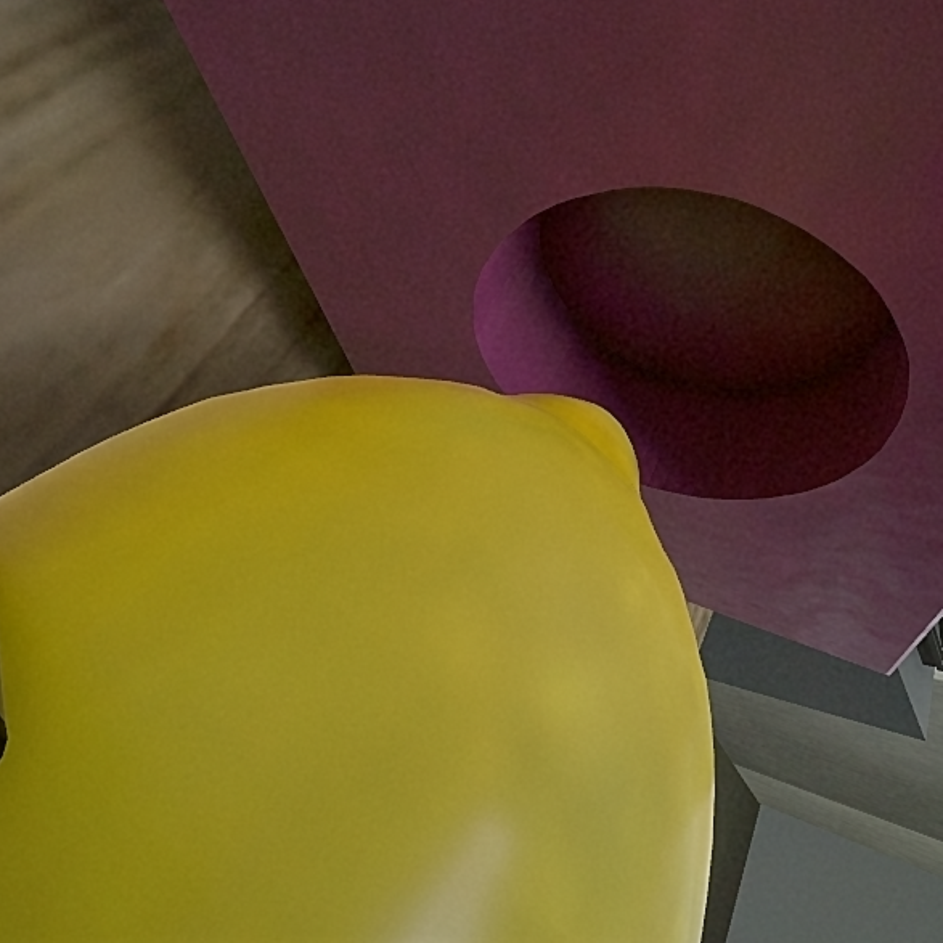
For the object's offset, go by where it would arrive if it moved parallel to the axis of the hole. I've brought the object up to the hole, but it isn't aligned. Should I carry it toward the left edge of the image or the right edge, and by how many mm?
The right edge, 2 mm
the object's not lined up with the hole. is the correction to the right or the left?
to the right
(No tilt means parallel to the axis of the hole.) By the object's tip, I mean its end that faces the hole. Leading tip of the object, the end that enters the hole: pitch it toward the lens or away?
Away
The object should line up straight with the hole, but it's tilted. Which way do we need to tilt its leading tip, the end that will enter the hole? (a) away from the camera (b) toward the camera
a
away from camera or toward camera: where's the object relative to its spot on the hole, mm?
toward camera, 3 mm
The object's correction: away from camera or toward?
Away from the camera.
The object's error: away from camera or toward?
Toward the camera.
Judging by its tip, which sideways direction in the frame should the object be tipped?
Left
